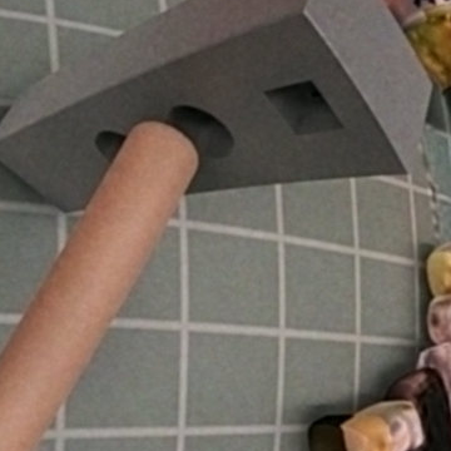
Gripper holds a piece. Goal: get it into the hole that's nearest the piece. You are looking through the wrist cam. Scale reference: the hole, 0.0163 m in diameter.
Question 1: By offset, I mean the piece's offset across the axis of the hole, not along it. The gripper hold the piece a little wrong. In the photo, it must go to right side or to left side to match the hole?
Right side
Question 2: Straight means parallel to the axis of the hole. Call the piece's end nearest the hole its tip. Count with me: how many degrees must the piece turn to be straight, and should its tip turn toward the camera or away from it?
5.3 degrees, away from the camera.
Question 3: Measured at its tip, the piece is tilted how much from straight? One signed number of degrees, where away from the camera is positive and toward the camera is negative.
-5.3°
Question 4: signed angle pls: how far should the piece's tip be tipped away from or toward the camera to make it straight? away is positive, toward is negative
+5.3°
